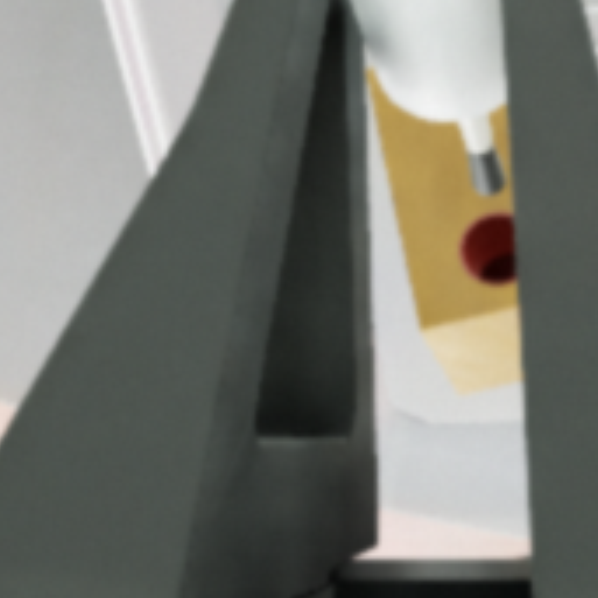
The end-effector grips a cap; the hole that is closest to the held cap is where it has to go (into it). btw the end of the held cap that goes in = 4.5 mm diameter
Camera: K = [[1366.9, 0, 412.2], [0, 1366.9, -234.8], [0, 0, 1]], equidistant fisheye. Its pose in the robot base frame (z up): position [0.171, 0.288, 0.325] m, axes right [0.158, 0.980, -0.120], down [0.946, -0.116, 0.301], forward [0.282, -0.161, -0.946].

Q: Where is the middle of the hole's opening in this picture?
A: (498, 248)
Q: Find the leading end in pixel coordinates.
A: (489, 181)
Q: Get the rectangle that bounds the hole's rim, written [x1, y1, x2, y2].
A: [462, 215, 534, 281]
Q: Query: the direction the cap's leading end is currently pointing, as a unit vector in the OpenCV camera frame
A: [0.17, 0.71, 0.68]
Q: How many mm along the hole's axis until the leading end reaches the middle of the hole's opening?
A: 17.5 mm
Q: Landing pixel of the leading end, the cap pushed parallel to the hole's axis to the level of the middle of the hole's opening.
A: (505, 229)
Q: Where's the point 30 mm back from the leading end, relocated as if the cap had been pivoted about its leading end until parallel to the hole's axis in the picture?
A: (454, 76)
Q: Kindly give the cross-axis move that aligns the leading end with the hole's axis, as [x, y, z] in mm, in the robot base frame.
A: [1.5, -1.0, 2.5]
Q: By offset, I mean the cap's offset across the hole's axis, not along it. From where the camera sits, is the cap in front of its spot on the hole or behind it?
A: behind
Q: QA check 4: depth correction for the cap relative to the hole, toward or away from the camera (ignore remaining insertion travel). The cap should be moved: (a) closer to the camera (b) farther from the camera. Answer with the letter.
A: a
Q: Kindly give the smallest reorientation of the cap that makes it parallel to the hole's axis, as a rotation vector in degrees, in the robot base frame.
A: [0, 5, 0]
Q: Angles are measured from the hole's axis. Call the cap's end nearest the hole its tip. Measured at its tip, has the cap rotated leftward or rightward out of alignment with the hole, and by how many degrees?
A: Leftward, 2°
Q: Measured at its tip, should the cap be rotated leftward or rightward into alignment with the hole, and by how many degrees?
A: Rightward, 2°
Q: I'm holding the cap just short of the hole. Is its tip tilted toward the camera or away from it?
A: Toward the camera.
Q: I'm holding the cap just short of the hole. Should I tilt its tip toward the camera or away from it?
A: Away from the camera.
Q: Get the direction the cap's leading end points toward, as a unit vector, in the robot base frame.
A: [0.89, -0.03, -0.45]
